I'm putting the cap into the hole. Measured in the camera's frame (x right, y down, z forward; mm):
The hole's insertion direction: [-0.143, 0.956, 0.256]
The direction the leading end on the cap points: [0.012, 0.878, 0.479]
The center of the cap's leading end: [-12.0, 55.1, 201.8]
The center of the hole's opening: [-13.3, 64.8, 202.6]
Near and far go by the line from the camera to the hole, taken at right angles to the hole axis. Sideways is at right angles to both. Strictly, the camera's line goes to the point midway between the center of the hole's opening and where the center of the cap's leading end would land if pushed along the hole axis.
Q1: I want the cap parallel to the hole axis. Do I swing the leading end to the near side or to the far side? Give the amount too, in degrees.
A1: 14 degrees to the near side
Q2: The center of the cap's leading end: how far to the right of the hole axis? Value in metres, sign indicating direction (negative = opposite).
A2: -0.0002
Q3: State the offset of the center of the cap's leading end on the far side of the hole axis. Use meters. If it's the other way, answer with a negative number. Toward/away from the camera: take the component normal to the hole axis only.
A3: +0.0018
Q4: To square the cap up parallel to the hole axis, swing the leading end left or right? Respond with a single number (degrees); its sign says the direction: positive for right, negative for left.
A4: -8
